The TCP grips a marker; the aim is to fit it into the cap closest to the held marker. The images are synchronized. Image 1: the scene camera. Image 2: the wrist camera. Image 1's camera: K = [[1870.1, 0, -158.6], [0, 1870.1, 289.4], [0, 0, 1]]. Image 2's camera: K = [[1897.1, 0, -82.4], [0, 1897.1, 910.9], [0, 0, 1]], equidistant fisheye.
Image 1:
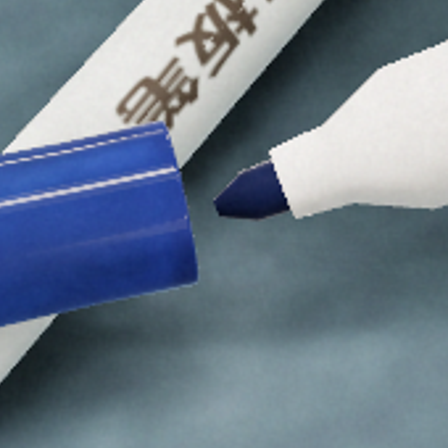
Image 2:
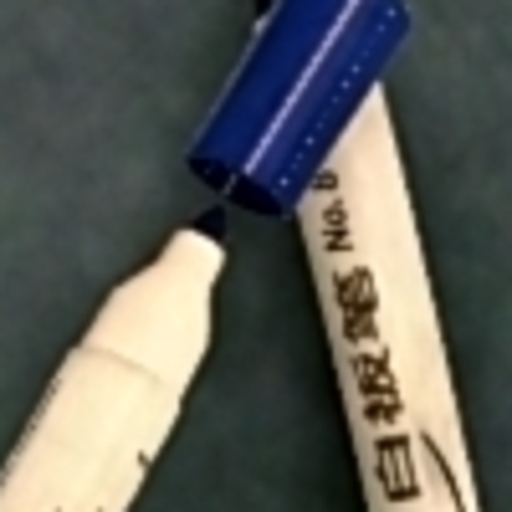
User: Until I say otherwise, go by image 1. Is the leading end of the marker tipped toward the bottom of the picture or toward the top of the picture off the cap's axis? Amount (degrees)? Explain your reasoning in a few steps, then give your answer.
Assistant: Leading end at (216, 208)
10 mm back along its center line: (327, 167)
If it were straight, that would be at (331, 184)
The difference has a component of 16.8 px toward the top of the picture
At about 11.54 px/mm, that's 16.8 / 11.54 = 1.5 mm
Its back end leans asin(1.5 / 10) = 9° that way, so its leading end points toward the bottom of the picture
Final answer: down, 9°
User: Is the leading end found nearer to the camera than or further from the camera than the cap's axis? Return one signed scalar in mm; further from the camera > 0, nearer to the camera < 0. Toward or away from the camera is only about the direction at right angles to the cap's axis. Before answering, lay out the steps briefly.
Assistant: Image 1: leading end at (216, 208), cap at (180, 201)
Image 2: leading end at (220, 209), cap at (236, 187)
Let g be the gap along the axis, d the offset away from image 1's camera, and s the offset downward in image 1
s ≈ 1.2 mm
In image 1 it looks 2.9 mm out along the axis: 1.0 g - 0.06 d = 2.9
In image 2 it looks -0.3 mm across the axis (right is positive): 0.55 d - 0.84 s = -0.3
Solving: g = 3.0 mm, d = 1.3 mm
Final answer: 1.3
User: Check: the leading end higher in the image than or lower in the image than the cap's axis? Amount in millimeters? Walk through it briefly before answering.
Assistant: Leading end at (216, 208), cap at (180, 201)
Gap along the axis ≈ 3.0 mm
Pushed straight in, it lands at (182, 215)
Its miss has a component of 14.0 px toward the bottom of the picture
Scale that way ≈ 11.42 px/mm
Offset = 14.0 / 11.42 = 1.2 mm
Final answer: lower, 1.2 mm
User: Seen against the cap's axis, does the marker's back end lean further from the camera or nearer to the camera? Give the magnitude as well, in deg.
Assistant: nearer, 9°
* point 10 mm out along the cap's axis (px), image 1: (295, 177)
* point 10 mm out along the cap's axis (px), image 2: (195, 254)
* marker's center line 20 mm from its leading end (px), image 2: (147, 339)
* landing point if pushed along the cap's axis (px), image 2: (232, 189)
